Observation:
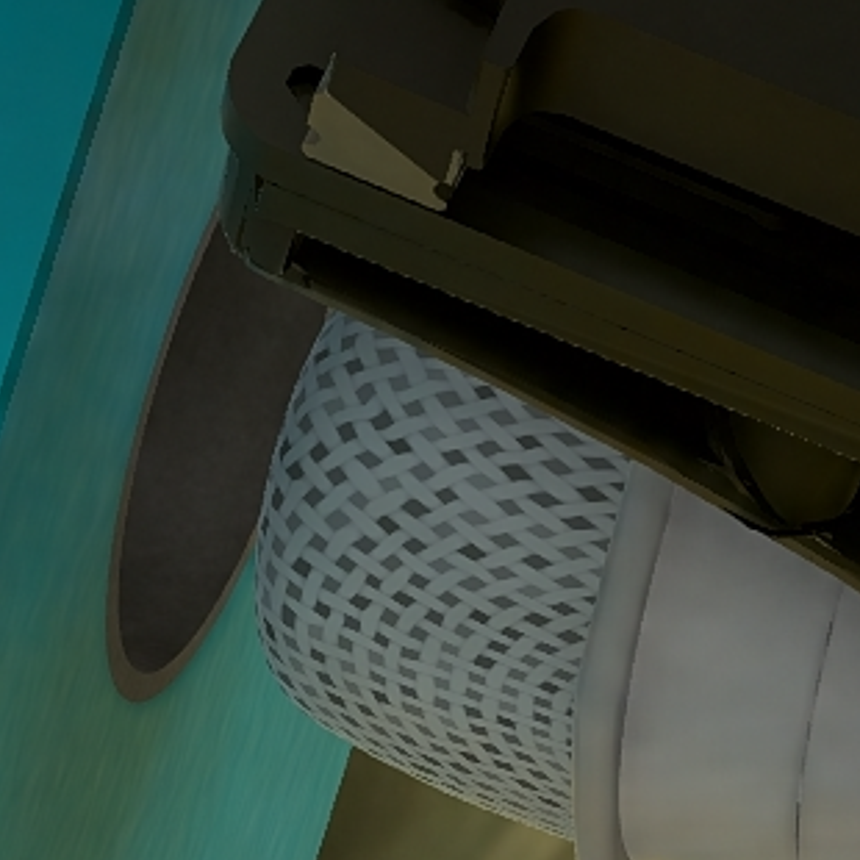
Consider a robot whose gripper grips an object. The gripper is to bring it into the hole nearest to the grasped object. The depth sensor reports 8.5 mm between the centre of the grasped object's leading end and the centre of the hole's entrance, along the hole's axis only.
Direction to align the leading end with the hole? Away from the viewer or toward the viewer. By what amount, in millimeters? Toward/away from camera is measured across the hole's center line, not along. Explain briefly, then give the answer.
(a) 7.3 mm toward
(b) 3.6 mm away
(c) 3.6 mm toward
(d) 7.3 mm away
Leading end at x=311, y=460, hole at x=236, y=384
Gap along the axis ≈ 8.5 mm
Pushed straight in, it lands at x=210, y=428
Its miss has a component of 11.0 px toward the viewer
Scale that way ≈ 3.04 px/mm
Offset = 11.0 / 3.04 = 3.6 mm
So: b
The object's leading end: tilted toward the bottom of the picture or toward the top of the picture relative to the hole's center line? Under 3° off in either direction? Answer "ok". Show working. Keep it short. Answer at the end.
Leading end at x=311, y=460
30 mm back along its center line: x=677, y=559
If it were straight, that would be at x=676, y=576
The difference has a component of 16.6 px toward the top of the picture
At about 13.12 px/mm, that's 16.6 / 13.12 = 1.3 mm
Its tail end leans asin(1.3 / 30) = 2° that way, so its leading end points toward the bottom of the picture
So: ok
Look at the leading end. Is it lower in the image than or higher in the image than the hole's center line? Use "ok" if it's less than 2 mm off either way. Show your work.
Leading end at x=311, y=460, hole at x=236, y=384
Gap along the axis ≈ 8.5 mm
Pushed straight in, it lands at x=210, y=428
Its miss has a component of 49.7 px toward the bottom of the picture
Scale that way ≈ 12.79 px/mm
Offset = 49.7 / 12.79 = 3.9 mm
So: lower
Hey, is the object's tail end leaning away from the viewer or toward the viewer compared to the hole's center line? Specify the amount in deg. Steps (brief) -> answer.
If it were straight, the object would be seen about 77° from end-on
It's seen about 74° from end-on
Its tail end leans 77 - 74 = 3° toward the viewer, so its leading end points away from the viewer
So: toward, 3°
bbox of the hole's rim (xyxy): [118, 94, 346, 673]
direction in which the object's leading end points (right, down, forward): [-0.93, -0.25, 0.28]
